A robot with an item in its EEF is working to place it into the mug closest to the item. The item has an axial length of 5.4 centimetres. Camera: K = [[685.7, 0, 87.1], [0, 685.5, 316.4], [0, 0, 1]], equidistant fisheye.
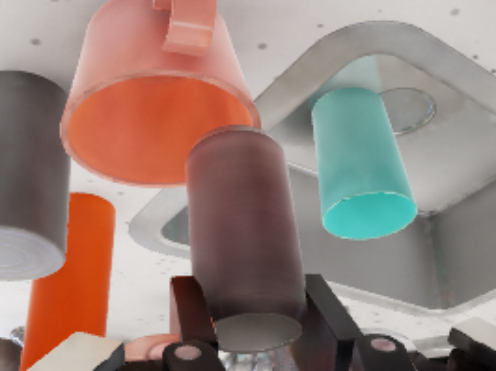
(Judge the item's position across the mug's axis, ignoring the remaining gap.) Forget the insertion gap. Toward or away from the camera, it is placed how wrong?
Too much toward the camera
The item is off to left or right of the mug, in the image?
Right
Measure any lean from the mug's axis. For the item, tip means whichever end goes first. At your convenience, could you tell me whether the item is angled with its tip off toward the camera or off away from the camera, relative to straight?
Away
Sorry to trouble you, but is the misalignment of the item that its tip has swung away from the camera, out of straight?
Yes
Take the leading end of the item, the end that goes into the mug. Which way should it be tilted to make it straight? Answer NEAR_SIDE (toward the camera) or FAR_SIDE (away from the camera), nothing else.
NEAR_SIDE
